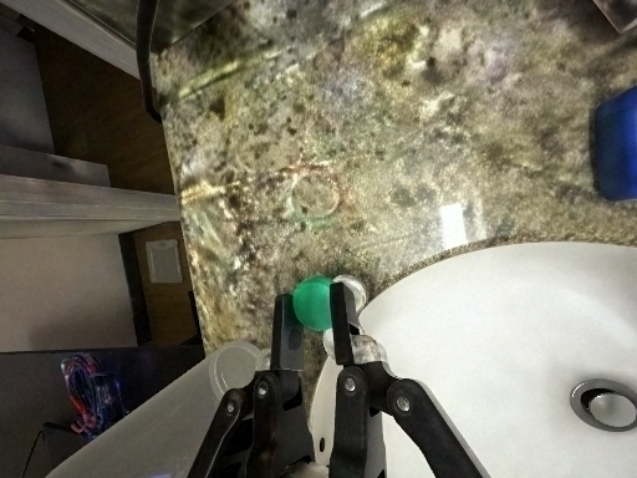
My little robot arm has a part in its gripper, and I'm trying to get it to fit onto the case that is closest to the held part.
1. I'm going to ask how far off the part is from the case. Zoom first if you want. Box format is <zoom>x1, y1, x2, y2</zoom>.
<zoom>290, 220, 420, 350</zoom>
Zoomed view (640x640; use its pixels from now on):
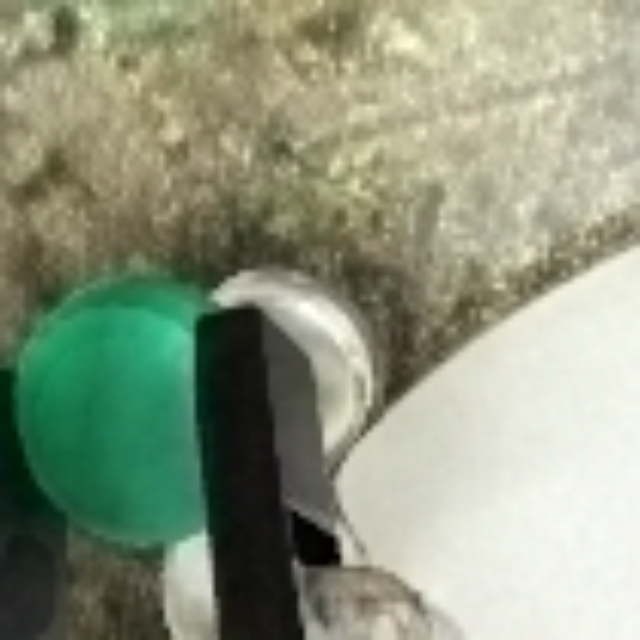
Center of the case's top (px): (269, 387)
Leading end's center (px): (149, 398)
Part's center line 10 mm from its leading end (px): (123, 430)
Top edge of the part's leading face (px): (148, 272)
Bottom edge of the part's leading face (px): (150, 520)
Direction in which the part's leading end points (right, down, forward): [0.31, -0.10, 0.95]
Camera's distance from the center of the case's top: 15.4 cm
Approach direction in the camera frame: [0.34, -0.08, 0.94]
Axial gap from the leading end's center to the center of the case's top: 22 mm
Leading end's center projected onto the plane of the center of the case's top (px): (198, 344)
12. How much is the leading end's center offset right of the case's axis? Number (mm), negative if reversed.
-11
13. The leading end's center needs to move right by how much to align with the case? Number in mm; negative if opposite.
11
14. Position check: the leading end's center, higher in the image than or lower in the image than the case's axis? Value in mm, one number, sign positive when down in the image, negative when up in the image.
-5
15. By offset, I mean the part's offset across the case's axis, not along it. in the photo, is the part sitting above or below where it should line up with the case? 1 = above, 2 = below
1
